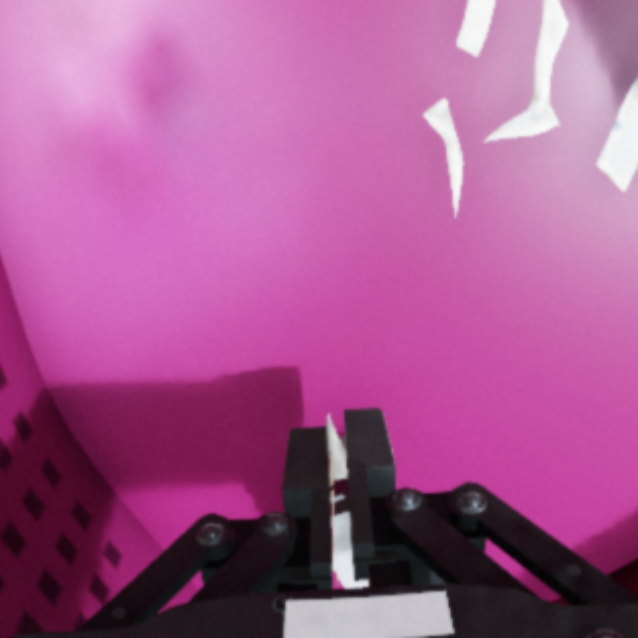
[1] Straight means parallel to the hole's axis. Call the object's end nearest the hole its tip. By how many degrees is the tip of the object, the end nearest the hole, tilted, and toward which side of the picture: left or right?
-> 13.2° to the left

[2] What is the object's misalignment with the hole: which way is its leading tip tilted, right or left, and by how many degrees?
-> Left, 13.2 degrees

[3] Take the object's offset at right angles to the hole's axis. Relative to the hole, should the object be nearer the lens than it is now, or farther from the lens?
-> Farther

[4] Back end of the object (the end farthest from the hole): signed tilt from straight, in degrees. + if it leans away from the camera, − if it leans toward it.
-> -7.7°

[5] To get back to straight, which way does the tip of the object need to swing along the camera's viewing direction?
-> Toward the camera

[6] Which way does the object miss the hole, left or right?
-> right

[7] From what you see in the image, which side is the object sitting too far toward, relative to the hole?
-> The right
